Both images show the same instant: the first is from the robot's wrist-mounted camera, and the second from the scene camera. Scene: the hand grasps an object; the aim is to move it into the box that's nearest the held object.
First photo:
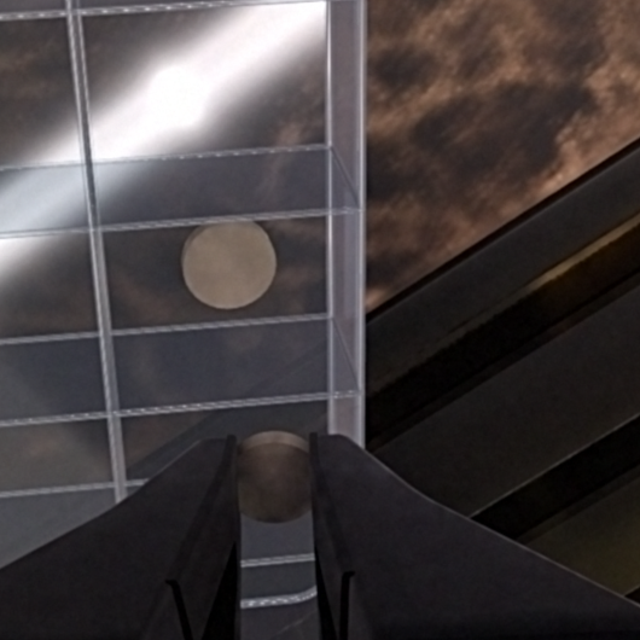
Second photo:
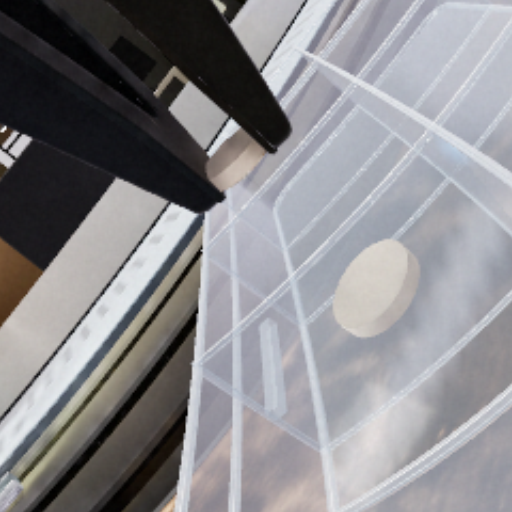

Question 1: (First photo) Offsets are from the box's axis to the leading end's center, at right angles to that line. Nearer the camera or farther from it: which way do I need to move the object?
Farther from it.
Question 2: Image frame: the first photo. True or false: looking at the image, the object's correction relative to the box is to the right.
False
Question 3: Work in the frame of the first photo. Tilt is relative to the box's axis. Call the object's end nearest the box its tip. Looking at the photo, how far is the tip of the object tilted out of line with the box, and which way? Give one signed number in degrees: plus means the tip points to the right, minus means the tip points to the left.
5.8°
